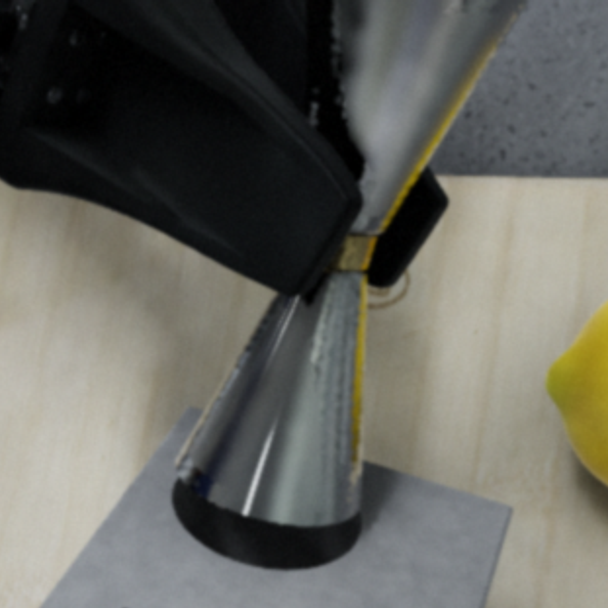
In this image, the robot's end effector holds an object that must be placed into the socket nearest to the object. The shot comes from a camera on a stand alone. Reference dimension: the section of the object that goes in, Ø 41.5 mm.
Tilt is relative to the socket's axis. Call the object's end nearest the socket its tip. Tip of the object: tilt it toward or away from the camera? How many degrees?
Away, 12°

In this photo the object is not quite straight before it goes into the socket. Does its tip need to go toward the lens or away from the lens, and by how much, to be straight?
Away from the lens, 12°

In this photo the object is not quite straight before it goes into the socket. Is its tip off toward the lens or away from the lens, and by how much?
Toward the lens, 12°

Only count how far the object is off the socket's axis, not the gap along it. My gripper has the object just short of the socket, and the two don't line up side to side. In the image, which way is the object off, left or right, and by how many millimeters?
Left, 1.3 mm

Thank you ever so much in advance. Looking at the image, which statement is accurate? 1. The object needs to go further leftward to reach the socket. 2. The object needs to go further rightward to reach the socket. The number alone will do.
2

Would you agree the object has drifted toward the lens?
No
